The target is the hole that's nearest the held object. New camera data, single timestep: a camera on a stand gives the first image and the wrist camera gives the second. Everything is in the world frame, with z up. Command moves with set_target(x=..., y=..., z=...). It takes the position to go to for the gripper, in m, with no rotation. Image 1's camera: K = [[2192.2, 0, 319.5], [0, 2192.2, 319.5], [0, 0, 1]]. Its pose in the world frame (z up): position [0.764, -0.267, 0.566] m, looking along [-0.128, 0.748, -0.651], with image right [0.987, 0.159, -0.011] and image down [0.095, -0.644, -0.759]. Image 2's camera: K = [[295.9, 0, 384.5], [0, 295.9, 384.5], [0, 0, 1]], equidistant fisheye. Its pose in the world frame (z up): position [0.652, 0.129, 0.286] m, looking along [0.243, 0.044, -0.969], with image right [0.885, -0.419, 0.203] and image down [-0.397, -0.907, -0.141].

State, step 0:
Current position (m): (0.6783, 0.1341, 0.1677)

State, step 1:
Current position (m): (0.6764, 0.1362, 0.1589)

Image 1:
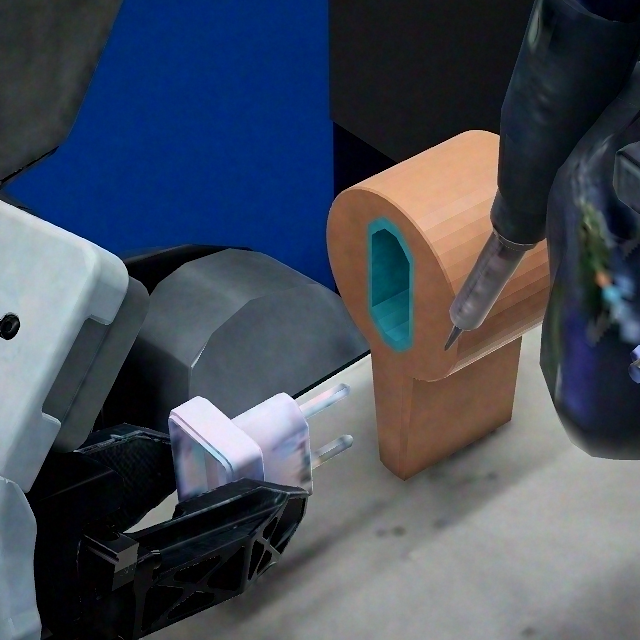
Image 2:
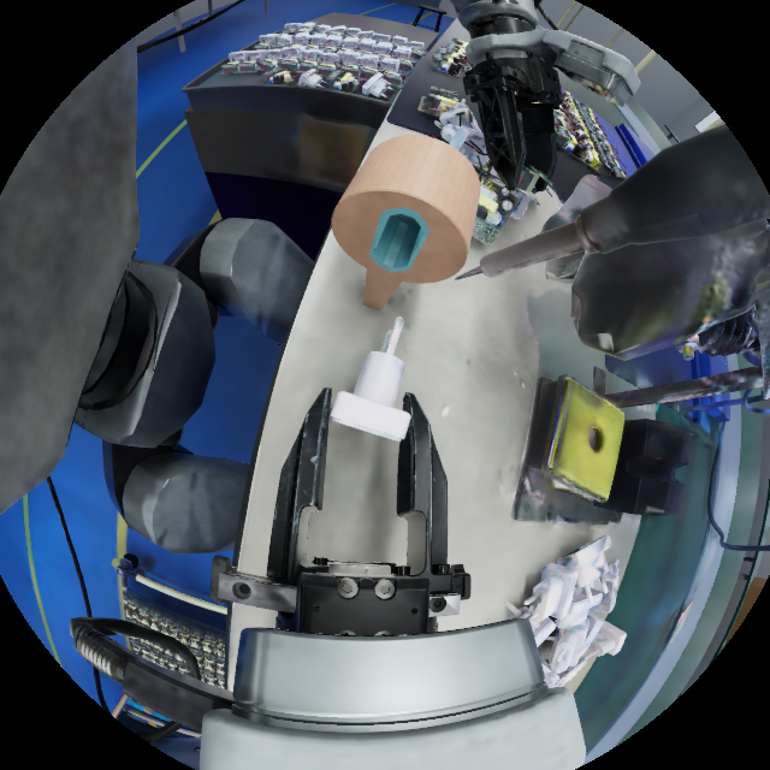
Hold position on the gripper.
set_target(x=0.6764, y=0.1362, z=0.1589)
